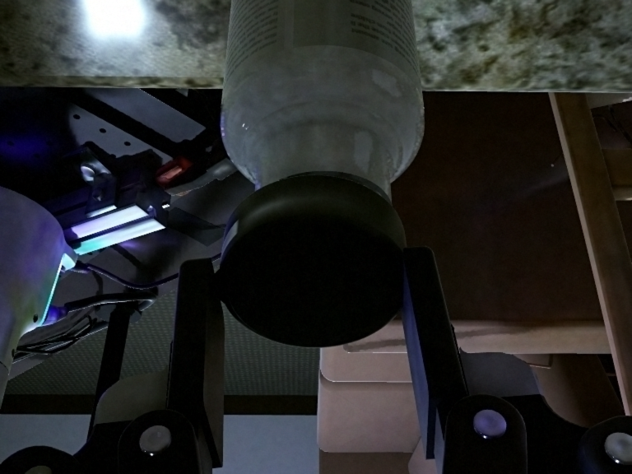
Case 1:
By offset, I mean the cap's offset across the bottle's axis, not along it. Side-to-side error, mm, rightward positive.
-2 mm
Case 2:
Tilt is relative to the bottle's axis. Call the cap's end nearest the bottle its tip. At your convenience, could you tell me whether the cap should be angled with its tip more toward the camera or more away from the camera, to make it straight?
Toward
